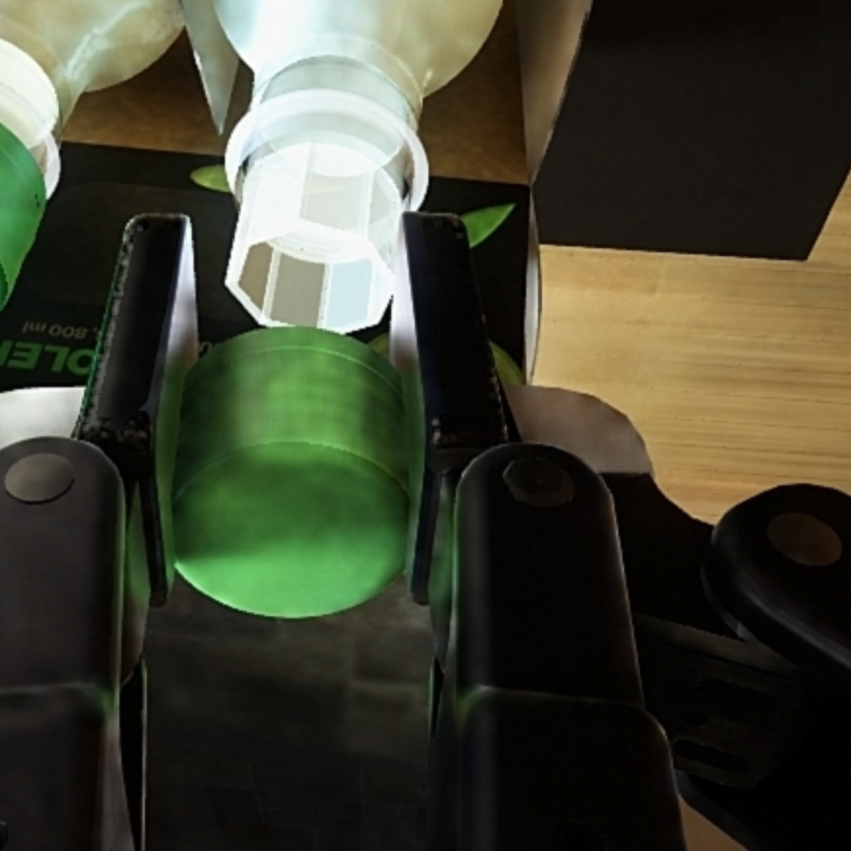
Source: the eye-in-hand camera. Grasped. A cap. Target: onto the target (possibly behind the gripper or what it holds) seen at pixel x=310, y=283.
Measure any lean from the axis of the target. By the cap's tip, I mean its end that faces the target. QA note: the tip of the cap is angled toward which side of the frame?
Left
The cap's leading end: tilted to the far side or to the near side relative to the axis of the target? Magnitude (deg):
12.7 degrees to the far side
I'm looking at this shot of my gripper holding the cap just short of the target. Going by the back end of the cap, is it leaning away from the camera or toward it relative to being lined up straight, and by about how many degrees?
Toward the camera, 12.7°
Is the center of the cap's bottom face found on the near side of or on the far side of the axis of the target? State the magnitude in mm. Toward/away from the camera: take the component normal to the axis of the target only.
0 mm
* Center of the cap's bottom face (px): [293, 420]
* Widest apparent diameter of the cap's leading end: 239 px
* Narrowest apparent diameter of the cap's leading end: 178 px
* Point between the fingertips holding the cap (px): [295, 287]
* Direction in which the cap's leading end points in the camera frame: [-0.01, -0.63, 0.77]
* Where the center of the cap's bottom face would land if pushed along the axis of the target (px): [313, 285]
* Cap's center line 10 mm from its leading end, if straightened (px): [282, 498]
